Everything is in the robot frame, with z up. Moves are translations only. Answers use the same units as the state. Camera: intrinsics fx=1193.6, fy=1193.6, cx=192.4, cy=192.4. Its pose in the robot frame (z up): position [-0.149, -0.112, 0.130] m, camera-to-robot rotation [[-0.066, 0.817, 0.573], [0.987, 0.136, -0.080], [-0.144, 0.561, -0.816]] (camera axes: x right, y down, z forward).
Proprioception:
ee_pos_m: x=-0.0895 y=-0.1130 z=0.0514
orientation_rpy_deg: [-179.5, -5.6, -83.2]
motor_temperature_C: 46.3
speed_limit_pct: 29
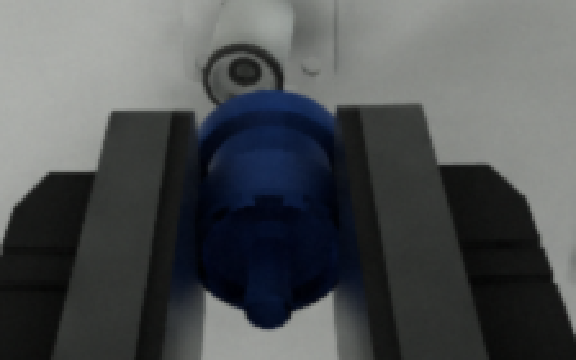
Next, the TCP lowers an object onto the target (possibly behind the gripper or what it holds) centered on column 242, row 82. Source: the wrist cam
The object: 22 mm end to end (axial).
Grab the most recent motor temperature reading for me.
46.3 C
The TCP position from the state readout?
x=-0.0895 y=-0.1130 z=0.0514
